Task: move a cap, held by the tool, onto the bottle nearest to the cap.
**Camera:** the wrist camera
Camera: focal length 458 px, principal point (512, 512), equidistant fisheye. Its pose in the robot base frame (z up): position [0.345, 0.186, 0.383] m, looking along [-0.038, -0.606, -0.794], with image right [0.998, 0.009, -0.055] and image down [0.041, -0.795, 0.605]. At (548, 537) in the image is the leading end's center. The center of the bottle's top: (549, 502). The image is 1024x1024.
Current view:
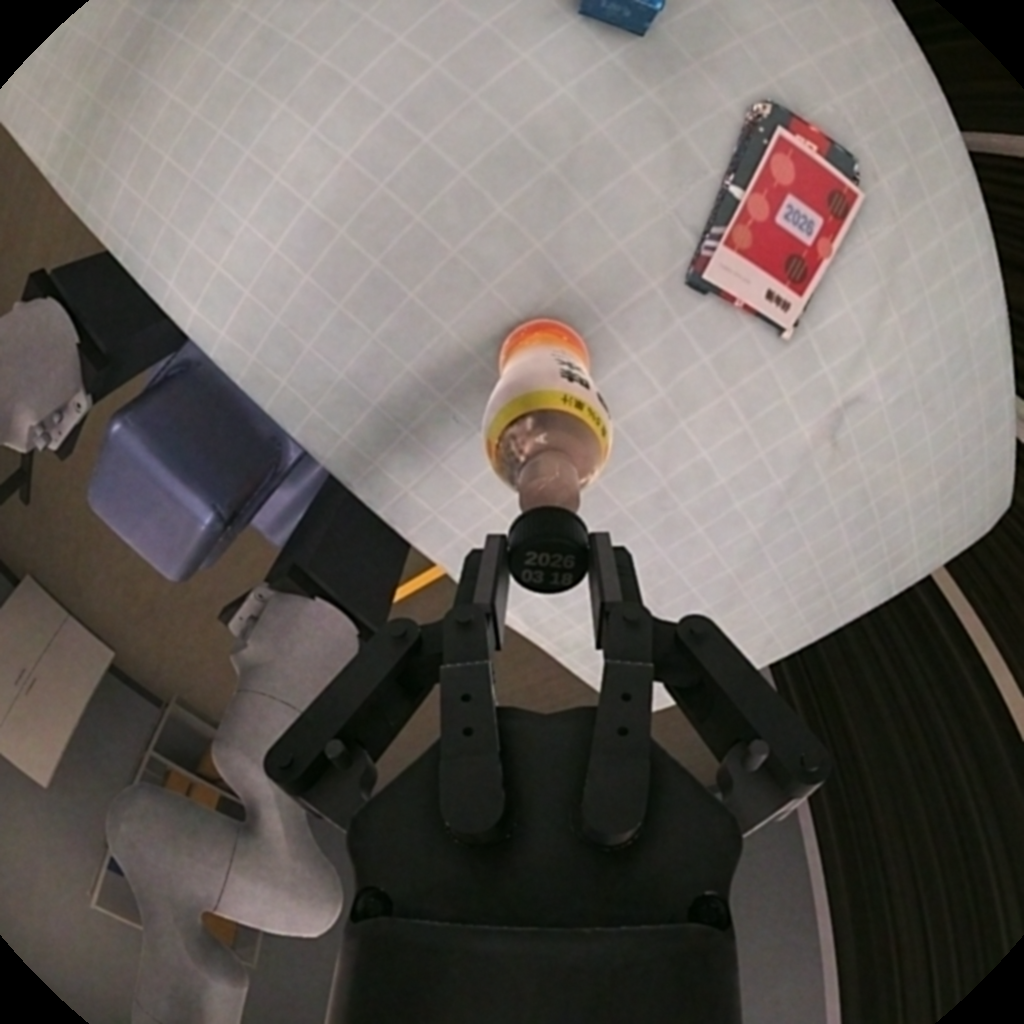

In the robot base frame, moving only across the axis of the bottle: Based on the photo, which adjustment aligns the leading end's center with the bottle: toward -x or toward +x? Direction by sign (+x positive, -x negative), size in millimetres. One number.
0
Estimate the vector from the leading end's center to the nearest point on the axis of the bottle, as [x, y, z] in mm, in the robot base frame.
[0.4, 3.2, 0.0]
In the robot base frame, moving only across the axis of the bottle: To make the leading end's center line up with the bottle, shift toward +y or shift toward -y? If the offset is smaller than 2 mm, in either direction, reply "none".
+y
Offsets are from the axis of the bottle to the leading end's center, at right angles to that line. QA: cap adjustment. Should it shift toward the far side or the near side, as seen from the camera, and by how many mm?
Near side, 3 mm
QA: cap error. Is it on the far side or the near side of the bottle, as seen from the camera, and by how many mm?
Far side, 3 mm
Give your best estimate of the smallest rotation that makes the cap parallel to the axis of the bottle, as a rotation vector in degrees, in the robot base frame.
[1, 0, 0]
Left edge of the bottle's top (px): (518, 502)
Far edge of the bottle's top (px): (549, 526)
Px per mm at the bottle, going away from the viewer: 2.0
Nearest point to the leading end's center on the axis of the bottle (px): (550, 531)
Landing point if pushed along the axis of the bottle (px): (548, 508)
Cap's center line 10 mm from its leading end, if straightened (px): (548, 556)
